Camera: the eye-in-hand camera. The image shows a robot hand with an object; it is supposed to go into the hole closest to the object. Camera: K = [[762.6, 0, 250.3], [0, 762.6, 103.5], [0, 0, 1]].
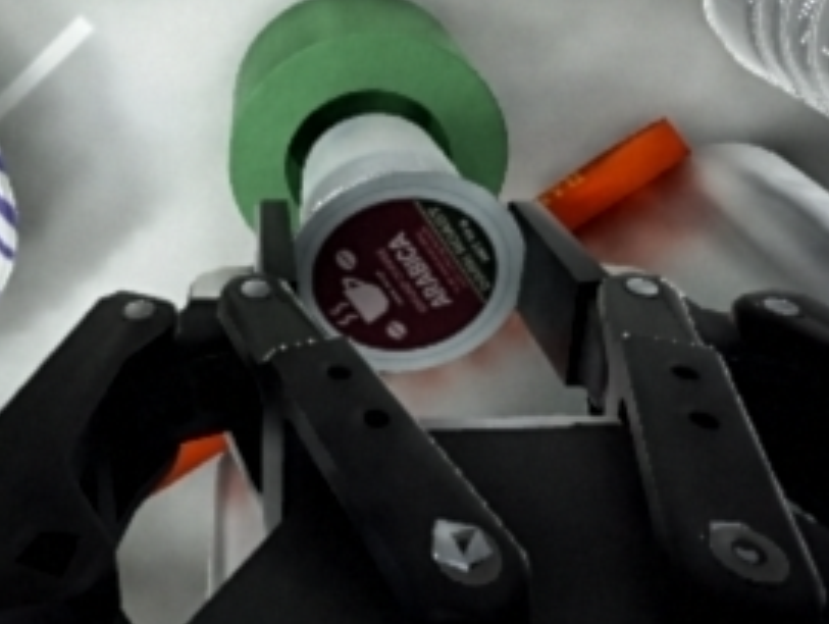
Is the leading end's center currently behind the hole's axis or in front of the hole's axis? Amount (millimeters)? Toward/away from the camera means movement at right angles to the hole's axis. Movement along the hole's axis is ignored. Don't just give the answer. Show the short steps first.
Leading end at [372, 175], hole at [367, 166]
Gap along the axis ≈ 1.2 mm
Pushed straight in, it lands at [371, 173]
Its miss has a component of 7.3 px away from the viewer
Scale that way ≈ 3.35 px/mm
Offset = 7.3 / 3.35 = 2.2 mm
So: behind, 2.2 mm
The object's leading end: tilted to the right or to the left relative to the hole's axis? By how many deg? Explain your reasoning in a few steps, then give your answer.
Leading end at [372, 175]
30 mm back along its center line: [391, 239]
If it were straight, that would be at [389, 239]
The difference has a component of 1.6 px to the right
At about 4.48 px/mm, that's 1.6 / 4.48 = 0.4 mm
Its back end leans asin(0.4 / 30) = 1° that way, so its leading end points to the left
So: left, 1°
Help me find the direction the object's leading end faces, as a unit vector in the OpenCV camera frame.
[0.00, -0.39, 0.92]
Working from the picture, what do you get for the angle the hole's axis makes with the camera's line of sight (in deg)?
29°
